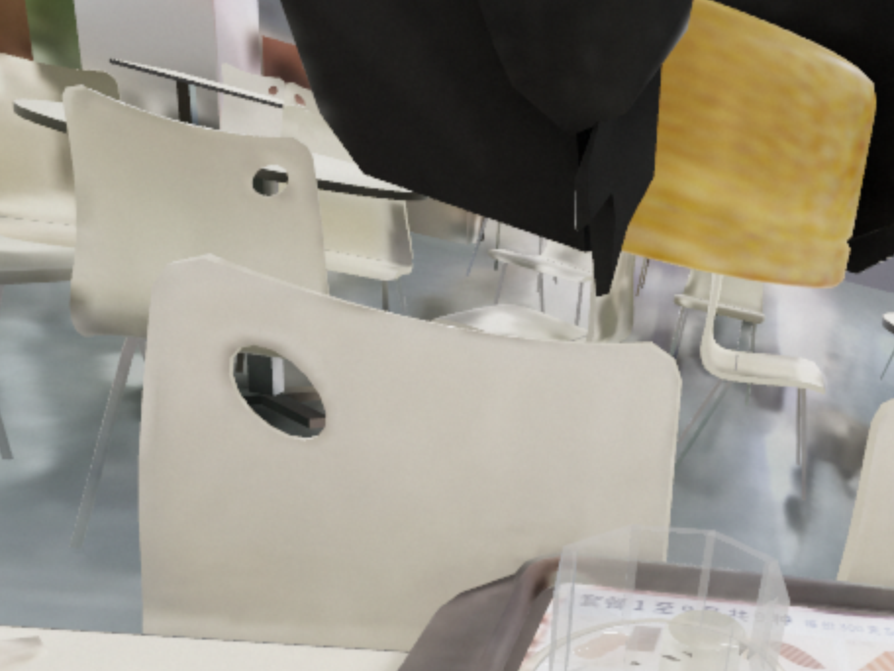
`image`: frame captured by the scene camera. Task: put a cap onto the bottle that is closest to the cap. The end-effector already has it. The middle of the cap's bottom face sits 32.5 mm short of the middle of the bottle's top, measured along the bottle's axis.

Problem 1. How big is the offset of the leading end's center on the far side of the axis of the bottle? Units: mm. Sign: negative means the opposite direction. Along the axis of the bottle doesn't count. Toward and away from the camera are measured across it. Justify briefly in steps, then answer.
Leading end at (683, 242), bottle at (678, 573)
Gap along the axis ≈ 32.5 mm
Pushed straight on, it lands at (642, 559)
Its miss has a component of 10.8 px away from the camera
Scale that way ≈ 4.58 px/mm
Offset = 10.8 / 4.58 = 2.4 mm
So: +2.4
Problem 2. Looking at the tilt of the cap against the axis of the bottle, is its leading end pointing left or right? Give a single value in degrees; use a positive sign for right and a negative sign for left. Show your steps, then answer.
Leading end at (683, 242)
10 mm back along its center line: (698, 121)
If it were straight, that would be at (698, 121)
The difference has a component of 0.1 px left
At about 12.82 px/mm, that's 0.1 / 12.82 = 0.0 mm
Its upper end leans asin(0.0 / 10) = 0° that way
So: 0
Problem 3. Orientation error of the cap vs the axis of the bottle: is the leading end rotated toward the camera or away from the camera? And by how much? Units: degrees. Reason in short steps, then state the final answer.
If it were straight, the cap would be seen about 84° from end-on
It's seen about 83° from end-on
Its upper end leans 84 - 83 = 1° toward the camera, so its leading end points away from the camera
So: away, 1°
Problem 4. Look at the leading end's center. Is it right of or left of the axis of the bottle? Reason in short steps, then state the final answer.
Leading end at (683, 242), bottle at (678, 573)
Gap along the axis ≈ 32.5 mm
Pushed straight on, it lands at (642, 559)
Its miss has a component of 38.3 px left
Scale that way ≈ 10.16 px/mm
Offset = 38.3 / 10.16 = 3.8 mm
So: left
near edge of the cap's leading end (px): (674, 265)
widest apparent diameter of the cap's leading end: 358 px
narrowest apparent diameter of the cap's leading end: 42 px
